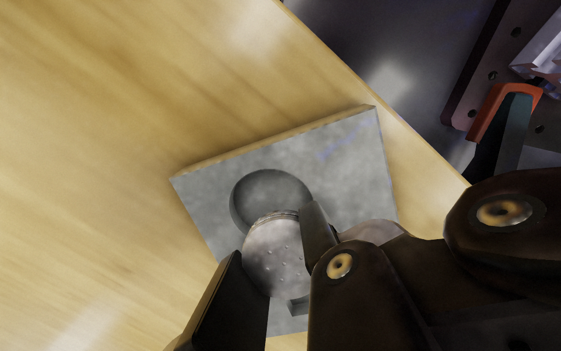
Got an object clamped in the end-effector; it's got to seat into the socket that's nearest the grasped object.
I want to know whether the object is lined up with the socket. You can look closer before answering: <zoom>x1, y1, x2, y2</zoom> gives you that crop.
<zoom>210, 120, 400, 310</zoom>
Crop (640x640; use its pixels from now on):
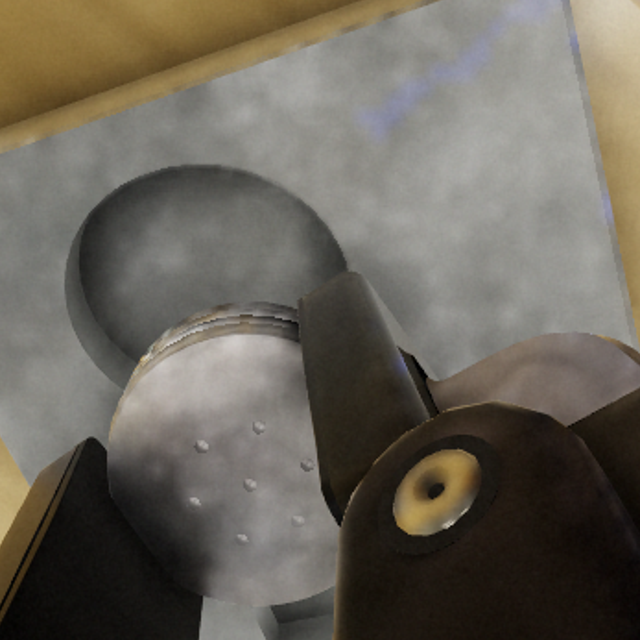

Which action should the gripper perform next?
Tilt the object's rear end 13.2 degrees further from the camera, pivoting on its leading end. Shift the object 7.8 mm to the left and 8.6 mm nearer to the camera. Then push it straight in.

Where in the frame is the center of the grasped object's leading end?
(254, 432)

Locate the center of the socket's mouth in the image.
(206, 301)

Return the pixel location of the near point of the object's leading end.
(273, 302)

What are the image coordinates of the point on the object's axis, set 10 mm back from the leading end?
(250, 481)

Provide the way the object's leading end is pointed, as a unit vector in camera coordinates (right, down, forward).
[0.06, -0.15, 0.99]

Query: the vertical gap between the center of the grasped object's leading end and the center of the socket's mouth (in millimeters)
12.2 mm

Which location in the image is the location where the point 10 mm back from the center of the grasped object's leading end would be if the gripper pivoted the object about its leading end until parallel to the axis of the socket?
(249, 500)

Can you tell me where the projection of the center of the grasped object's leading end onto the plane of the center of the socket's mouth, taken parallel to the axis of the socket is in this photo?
(259, 367)
